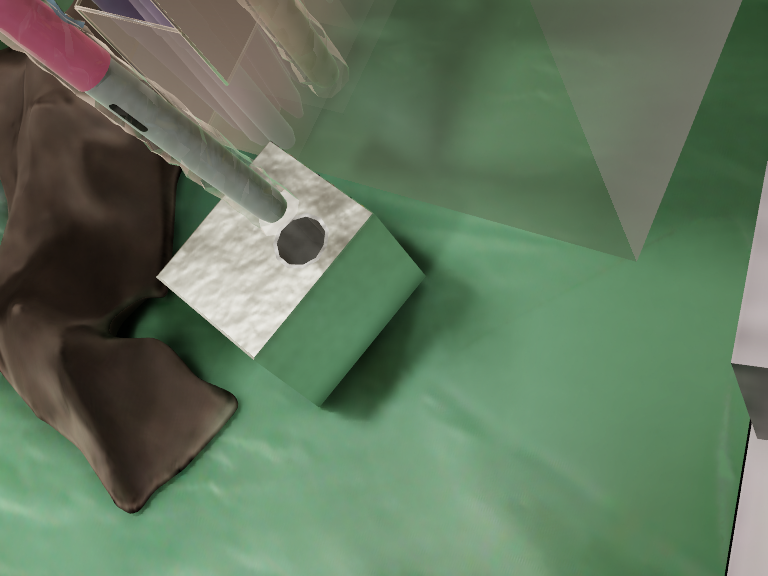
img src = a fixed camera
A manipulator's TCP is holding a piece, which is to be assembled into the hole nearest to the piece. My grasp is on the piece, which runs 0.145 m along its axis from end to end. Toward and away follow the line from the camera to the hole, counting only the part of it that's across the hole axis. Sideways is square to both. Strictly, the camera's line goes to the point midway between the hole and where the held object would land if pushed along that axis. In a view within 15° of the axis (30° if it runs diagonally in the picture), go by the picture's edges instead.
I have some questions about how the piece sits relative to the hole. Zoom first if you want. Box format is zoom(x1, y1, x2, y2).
zoom(150, 90, 440, 380)
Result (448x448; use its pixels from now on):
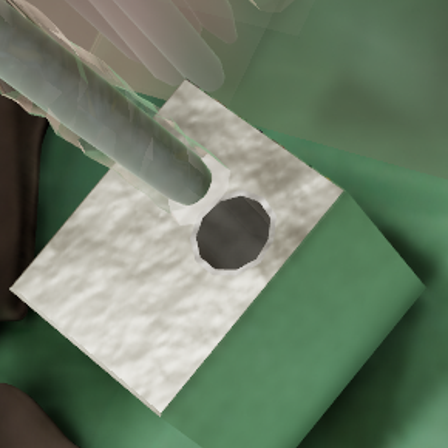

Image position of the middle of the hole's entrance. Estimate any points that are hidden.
(233,233)

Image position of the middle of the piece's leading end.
(198,189)

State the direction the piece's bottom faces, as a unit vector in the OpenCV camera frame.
[0.57, 0.43, 0.70]

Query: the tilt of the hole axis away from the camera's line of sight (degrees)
34.1

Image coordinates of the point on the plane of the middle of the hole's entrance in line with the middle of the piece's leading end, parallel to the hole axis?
(244,236)

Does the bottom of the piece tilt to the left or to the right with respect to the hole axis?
Right

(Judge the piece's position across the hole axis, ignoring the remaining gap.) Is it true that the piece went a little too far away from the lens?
No

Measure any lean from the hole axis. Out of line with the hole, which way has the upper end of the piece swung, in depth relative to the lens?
Away from the lens

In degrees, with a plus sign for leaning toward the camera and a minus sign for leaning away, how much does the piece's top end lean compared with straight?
-15.6°

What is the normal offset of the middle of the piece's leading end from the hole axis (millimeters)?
3.0
